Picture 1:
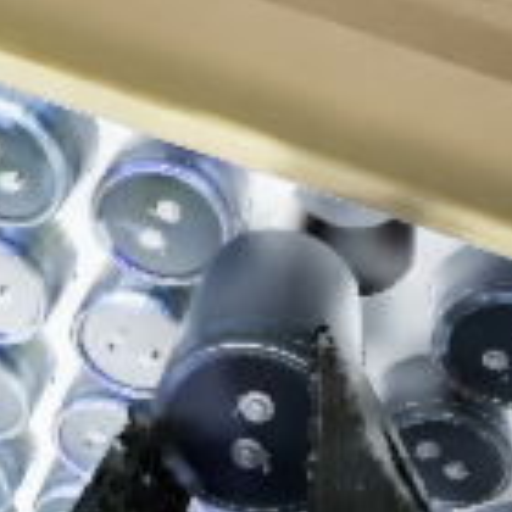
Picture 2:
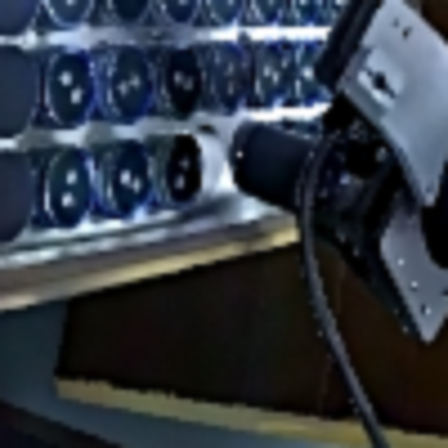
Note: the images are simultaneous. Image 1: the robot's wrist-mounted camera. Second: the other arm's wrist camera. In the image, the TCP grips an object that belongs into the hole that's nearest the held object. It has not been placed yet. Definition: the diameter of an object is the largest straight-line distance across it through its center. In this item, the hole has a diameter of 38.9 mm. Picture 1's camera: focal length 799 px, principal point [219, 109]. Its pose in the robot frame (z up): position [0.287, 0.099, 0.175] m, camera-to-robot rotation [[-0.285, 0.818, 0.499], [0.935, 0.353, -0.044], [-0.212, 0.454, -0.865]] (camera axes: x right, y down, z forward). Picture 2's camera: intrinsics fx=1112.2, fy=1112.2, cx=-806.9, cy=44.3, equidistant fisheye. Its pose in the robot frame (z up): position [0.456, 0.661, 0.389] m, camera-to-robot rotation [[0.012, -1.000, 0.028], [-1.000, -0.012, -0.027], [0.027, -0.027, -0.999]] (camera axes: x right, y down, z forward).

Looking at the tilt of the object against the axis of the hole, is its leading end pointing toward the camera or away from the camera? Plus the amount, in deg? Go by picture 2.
Toward, 2 degrees
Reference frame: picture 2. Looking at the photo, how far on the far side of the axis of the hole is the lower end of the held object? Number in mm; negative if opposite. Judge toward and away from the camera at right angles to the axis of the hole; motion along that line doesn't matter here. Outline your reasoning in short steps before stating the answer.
Picture 2: leading end at [254, 158], hole at [203, 163]
Picture 1: leading end at [278, 300], hole at [342, 241]
Let g be the gap along the axis, d the offset away from picture 2's camera, and s the offset downward in picture 2
s ≈ -4.2 mm
In picture 2 it looks 29.5 mm out along the axis: 0.81 g + 0.59 d = 29.5
In picture 1 it looks -13.1 mm across the axis (right is positive): -0.94 d + 0.33 s = -13.1
Solving: g = 27.3 mm, d = 12.5 mm
So: 12.5
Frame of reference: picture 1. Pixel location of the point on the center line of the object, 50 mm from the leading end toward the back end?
[251, 434]
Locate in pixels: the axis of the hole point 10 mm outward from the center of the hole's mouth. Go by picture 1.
[339, 264]
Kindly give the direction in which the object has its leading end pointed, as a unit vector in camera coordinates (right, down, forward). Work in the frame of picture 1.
[0.17, -0.25, 0.95]
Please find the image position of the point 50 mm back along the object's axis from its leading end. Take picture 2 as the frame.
[326, 186]
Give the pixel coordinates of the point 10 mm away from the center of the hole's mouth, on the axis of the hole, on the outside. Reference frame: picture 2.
[217, 164]
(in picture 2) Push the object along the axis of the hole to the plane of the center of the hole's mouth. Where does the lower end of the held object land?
[216, 155]
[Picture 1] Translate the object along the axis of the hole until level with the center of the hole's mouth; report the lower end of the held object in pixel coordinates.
[293, 232]
